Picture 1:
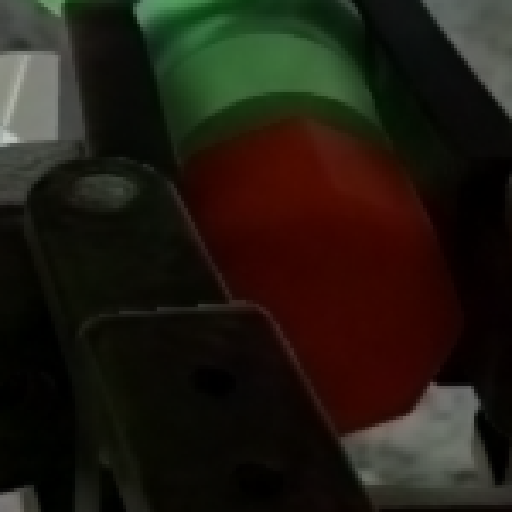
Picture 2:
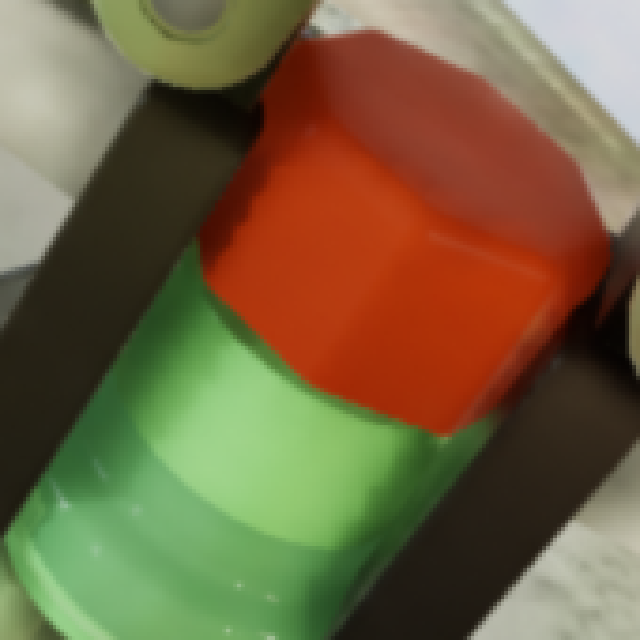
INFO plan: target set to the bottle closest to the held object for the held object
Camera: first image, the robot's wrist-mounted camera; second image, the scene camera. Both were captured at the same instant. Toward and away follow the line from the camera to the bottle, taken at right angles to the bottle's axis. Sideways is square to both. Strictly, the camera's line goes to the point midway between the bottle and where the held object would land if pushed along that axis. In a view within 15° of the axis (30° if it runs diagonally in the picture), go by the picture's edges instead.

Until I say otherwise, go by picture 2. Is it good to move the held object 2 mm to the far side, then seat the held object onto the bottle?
Yes. It's already straight, so go ahead.

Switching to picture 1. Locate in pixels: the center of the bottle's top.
[279, 201]

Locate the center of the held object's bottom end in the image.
[286, 242]

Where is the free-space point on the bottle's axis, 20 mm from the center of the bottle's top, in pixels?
[330, 335]

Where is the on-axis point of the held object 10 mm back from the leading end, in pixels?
[311, 307]

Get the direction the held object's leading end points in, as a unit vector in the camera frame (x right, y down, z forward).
[-0.01, -0.40, 0.92]

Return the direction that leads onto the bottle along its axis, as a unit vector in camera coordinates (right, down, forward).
[-0.01, -0.41, 0.91]

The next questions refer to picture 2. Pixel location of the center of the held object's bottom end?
[352, 298]

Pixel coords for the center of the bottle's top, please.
[335, 310]

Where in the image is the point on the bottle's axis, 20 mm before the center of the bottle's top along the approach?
[495, 77]

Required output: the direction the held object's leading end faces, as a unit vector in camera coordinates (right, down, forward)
[-0.52, 0.72, 0.46]

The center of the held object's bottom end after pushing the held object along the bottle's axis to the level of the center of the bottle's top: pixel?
[331, 329]

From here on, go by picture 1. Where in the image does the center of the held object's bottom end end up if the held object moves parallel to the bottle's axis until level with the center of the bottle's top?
[280, 225]

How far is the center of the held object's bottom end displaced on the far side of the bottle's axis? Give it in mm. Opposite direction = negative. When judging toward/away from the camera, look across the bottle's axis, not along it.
2
